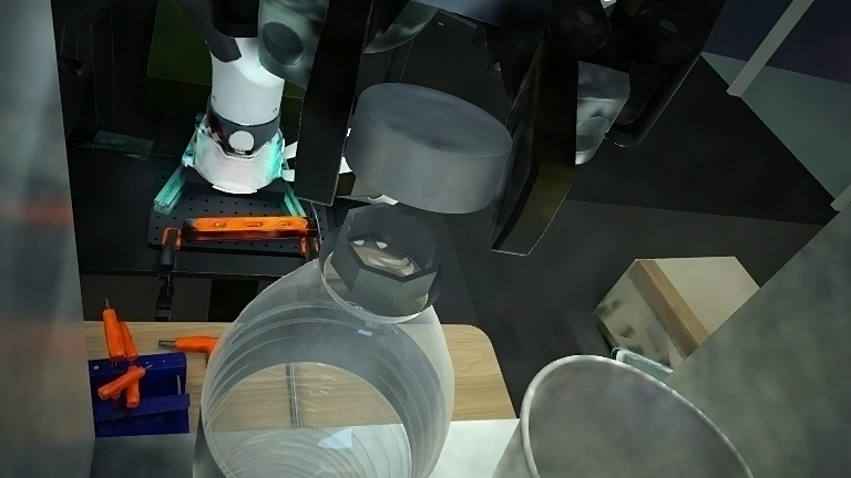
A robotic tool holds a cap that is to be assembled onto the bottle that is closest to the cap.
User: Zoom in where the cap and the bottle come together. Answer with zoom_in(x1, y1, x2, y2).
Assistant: zoom_in(210, 20, 550, 360)
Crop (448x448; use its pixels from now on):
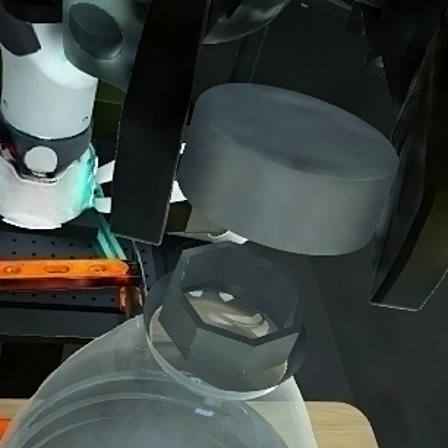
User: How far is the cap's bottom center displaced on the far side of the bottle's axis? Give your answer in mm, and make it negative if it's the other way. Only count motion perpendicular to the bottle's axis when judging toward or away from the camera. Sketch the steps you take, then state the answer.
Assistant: Bottom at (276, 201), bottle at (240, 290)
Gap along the axis ≈ 19.7 mm
Pushed straight on, it lands at (237, 298)
Its miss has a component of 9.1 px nearer to the camera
Scale that way ≈ 4.45 px/mm
Offset = 9.1 / 4.45 = 2.0 mm
Answer: -2.0
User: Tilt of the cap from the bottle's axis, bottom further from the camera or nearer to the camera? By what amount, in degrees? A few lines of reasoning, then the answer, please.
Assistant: Bottom at (276, 201)
10 mm back along its center line: (298, 134)
If it were straight, that would be at (299, 142)
The difference has a component of 8.1 px further from the camera
At about 4.1 px/mm, that's 8.1 / 4.1 = 2.0 mm
Its back end leans asin(2.0 / 10) = 12° that way, so its bottom points nearer to the camera
Answer: 12 deg nearer
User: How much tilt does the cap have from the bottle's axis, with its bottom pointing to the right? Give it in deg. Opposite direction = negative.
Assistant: 3
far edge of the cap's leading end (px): (291, 165)
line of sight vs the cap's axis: 65 deg
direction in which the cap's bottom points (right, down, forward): [-0.29, 0.81, 0.51]
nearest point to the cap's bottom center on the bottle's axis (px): (279, 193)
